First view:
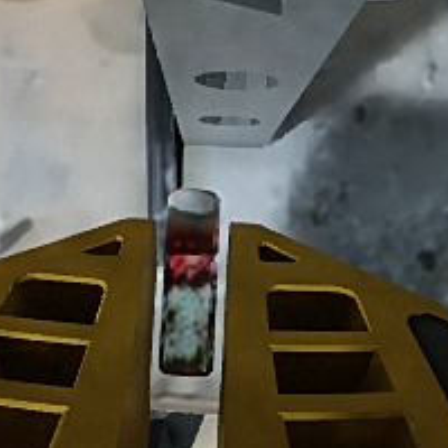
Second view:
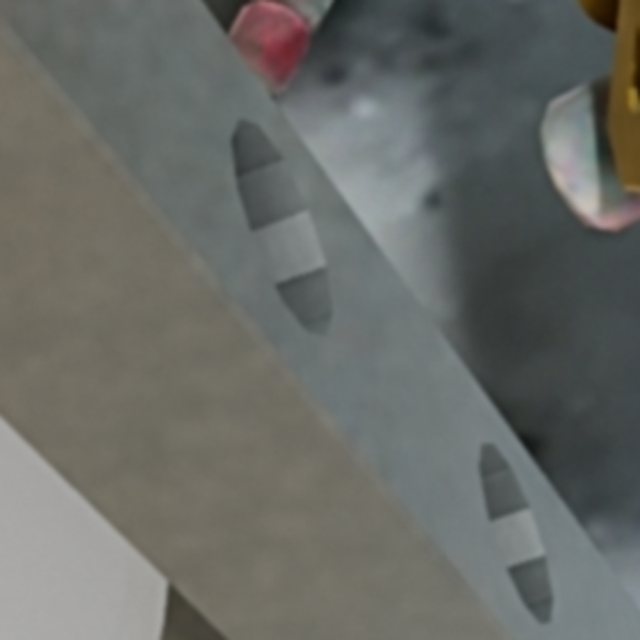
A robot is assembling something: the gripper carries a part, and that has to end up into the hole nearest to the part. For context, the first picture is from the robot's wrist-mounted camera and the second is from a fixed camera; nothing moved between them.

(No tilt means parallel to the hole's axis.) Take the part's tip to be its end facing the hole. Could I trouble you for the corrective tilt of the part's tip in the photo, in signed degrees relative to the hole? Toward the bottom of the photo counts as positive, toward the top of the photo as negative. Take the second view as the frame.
-6.4°

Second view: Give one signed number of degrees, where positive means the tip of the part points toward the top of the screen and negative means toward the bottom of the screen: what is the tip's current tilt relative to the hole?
-6.4

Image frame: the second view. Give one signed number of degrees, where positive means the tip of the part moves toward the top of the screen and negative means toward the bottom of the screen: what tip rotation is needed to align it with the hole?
6.4

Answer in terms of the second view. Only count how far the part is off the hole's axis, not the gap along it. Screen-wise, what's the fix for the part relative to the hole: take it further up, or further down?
Take it further up on the screen.

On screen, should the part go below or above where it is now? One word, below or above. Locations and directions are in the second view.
above

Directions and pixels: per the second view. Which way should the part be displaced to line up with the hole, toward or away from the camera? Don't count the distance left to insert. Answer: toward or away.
away

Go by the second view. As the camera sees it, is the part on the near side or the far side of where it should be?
the near side

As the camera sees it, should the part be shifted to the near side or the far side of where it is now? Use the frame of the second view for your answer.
the far side

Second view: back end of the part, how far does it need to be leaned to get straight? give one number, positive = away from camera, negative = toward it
+7.5°

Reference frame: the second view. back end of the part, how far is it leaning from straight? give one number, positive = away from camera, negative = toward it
-7.5°

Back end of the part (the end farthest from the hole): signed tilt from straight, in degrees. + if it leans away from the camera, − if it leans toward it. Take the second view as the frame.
-7.5°
